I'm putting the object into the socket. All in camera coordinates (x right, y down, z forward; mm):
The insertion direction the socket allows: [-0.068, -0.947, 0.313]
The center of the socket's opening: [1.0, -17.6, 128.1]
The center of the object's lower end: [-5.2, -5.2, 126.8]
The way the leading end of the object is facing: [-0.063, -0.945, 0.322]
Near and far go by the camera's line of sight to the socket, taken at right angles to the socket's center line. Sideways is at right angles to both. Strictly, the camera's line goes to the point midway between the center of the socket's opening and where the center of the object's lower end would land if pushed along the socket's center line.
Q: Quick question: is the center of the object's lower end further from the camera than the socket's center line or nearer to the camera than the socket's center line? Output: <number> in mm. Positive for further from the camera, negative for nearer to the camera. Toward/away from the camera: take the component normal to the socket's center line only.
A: +2.5
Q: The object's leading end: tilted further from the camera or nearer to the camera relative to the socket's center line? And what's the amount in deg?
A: Further, 1 degree
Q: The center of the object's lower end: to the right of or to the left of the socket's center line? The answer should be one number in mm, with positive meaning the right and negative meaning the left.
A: -7.1
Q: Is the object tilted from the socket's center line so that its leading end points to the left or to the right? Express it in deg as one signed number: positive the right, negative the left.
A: 0
